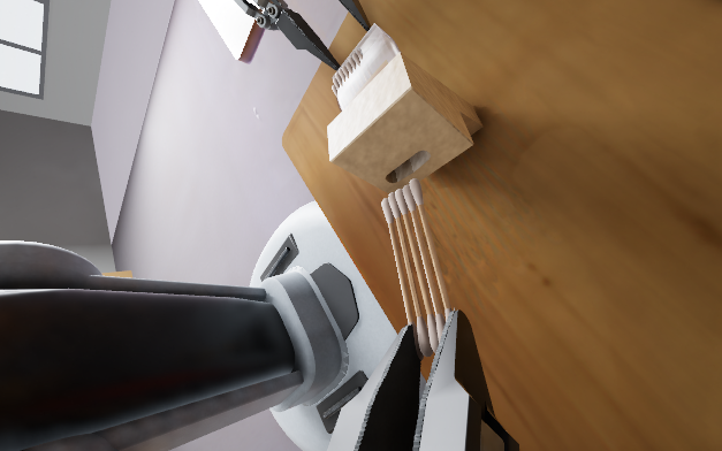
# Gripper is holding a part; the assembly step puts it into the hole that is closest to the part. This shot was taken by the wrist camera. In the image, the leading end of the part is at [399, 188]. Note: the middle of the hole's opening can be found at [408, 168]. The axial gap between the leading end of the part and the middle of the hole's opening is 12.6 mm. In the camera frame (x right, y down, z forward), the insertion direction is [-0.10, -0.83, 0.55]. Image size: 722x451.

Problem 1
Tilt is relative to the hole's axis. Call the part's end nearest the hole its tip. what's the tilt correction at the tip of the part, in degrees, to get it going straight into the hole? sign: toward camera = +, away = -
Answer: -5°
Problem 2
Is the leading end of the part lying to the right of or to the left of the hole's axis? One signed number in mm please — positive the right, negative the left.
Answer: -6
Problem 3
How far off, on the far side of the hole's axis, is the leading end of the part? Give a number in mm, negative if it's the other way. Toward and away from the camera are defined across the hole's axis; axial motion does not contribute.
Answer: -3
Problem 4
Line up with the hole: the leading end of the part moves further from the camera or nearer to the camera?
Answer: further
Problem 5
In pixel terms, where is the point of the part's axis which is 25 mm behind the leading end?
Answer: [411, 238]
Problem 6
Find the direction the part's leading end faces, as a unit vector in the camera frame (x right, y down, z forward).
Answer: [-0.12, -0.87, 0.48]
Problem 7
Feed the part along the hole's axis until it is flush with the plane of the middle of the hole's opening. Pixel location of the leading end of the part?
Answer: [395, 167]
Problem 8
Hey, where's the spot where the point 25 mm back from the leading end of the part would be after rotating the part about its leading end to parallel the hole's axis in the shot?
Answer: [410, 236]
